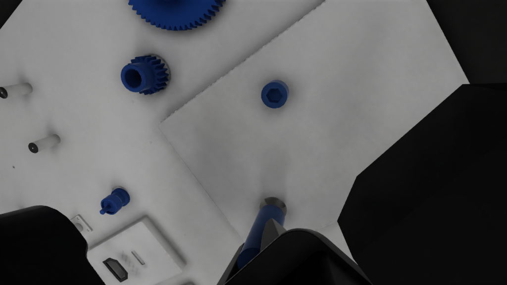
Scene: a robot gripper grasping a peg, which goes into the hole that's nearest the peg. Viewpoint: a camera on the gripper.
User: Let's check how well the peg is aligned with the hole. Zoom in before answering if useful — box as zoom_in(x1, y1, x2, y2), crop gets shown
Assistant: zoom_in(190, 160, 310, 280)
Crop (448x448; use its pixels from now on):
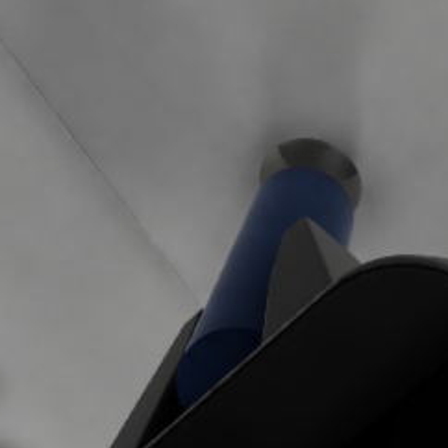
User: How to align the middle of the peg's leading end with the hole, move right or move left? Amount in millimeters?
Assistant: 0 mm
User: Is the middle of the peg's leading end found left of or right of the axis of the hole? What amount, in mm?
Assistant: 0 mm
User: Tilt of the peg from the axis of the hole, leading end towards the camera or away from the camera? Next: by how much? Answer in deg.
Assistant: 10° away
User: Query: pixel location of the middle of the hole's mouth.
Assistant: [309, 184]
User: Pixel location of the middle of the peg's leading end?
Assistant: [303, 213]
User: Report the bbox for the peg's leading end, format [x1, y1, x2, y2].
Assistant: [253, 165, 354, 260]
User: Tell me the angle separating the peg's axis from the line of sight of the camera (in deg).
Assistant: 25
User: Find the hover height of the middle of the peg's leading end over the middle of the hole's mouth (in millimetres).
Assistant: 8
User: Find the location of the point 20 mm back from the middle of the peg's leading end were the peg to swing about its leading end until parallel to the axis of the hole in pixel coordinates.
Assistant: [279, 293]
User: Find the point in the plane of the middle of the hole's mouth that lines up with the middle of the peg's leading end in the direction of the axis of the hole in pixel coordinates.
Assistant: [311, 185]
